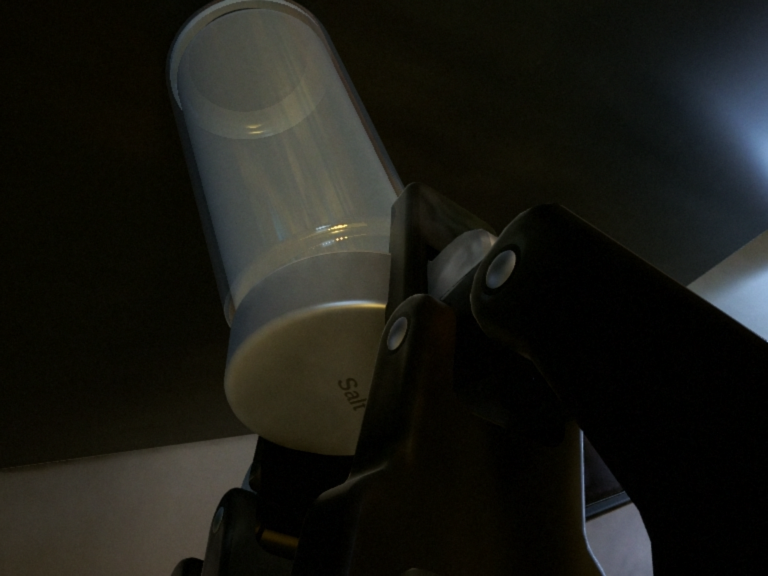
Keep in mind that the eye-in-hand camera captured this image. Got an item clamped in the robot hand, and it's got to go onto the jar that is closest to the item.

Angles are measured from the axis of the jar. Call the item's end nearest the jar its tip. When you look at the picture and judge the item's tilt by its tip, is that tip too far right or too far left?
The tip is too far right.

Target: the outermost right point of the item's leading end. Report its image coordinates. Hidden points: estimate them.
[464, 313]

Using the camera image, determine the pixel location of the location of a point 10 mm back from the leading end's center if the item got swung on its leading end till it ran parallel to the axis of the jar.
[367, 382]

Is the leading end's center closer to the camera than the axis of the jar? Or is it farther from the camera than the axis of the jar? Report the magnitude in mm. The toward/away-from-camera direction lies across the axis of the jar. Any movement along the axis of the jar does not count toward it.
0 mm

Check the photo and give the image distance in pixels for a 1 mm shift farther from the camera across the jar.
2.5

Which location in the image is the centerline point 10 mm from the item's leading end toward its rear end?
[353, 378]

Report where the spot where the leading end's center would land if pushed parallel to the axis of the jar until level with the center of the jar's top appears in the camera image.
[336, 298]

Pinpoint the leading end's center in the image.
[350, 336]

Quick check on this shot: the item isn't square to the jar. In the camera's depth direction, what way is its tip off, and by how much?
Away from the camera, 16.7°

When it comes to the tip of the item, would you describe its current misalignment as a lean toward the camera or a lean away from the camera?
Away

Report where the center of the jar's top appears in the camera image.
[337, 299]

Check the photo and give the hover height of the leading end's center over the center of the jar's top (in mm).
9

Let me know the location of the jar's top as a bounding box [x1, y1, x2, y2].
[231, 230, 434, 353]
